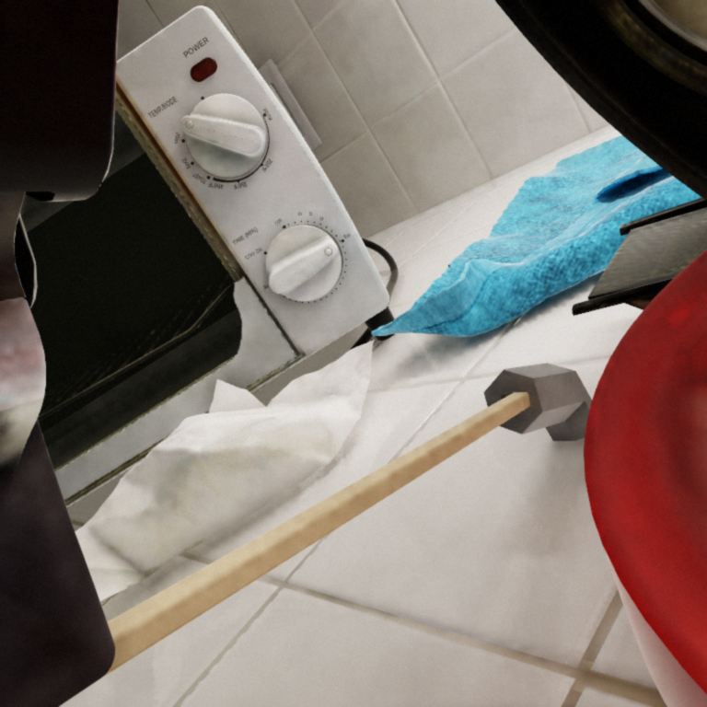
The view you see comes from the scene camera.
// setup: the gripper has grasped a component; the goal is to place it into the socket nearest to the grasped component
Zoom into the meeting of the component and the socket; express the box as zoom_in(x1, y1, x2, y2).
zoom_in(440, 340, 570, 470)
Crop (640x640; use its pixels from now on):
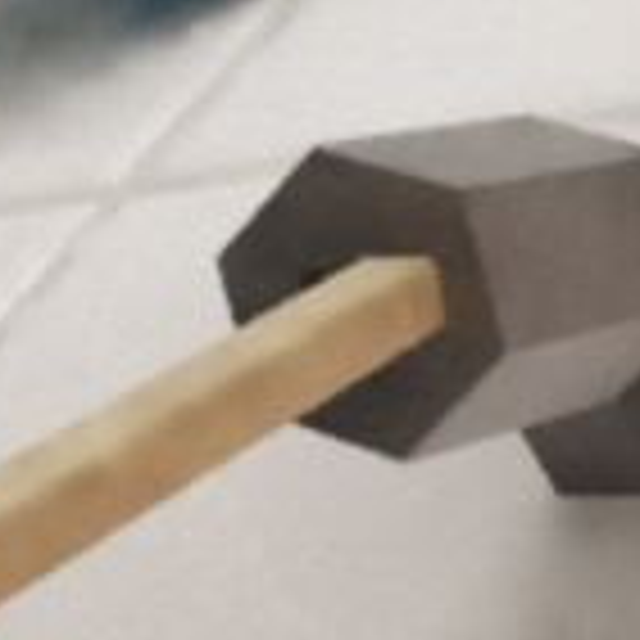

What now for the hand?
Swing the component's back end 9 degrees up in the image, pivoting on its leading end. Twist it 13 degrees counterclockwise, as seen from its back end. Move the component 3 mm away from the camera. Then slide it straight in.

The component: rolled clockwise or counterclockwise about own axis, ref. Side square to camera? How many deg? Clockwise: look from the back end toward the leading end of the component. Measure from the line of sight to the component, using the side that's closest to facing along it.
clockwise, 27 degrees

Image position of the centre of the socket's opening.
(356, 303)

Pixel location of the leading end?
(399, 294)

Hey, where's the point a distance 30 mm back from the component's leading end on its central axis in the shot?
(111, 465)

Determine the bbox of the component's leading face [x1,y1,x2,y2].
[354, 257, 446, 330]

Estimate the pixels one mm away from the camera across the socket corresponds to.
17.6

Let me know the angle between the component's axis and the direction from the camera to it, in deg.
28 degrees

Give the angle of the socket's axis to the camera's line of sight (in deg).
28 degrees

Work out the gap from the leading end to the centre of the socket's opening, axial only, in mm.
1 mm

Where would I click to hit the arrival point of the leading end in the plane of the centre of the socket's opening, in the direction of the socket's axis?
(410, 291)
